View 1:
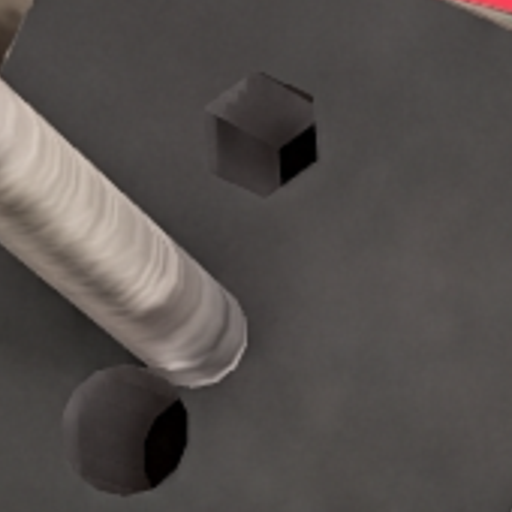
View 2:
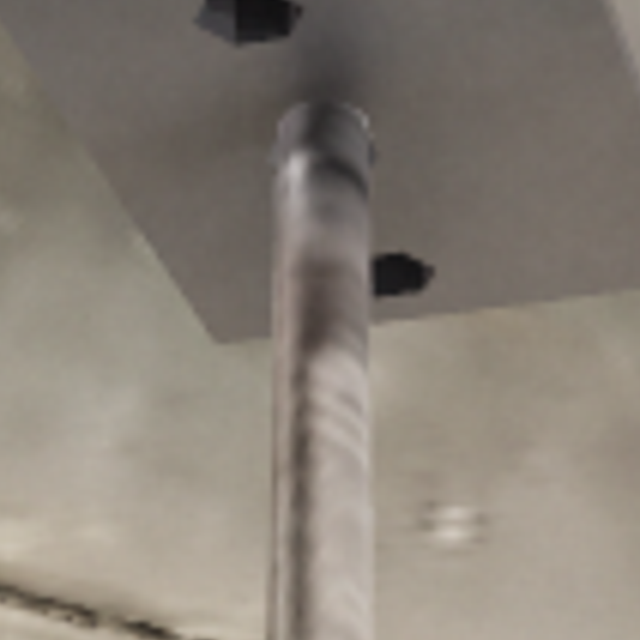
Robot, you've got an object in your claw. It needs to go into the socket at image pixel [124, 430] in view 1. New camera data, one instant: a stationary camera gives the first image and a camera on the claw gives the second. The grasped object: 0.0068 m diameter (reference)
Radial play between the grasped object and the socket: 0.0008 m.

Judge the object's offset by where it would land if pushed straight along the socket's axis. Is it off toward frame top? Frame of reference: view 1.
Yes

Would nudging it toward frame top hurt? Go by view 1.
Yes

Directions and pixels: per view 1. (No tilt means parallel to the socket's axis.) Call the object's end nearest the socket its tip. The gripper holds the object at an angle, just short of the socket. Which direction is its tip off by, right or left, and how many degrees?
Left, 2 degrees

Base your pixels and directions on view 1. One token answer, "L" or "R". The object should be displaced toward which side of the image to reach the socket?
L

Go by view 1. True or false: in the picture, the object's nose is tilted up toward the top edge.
False

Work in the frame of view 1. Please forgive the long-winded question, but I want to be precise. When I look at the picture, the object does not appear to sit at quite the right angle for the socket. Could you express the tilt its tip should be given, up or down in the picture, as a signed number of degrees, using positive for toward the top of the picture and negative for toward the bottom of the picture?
+5°
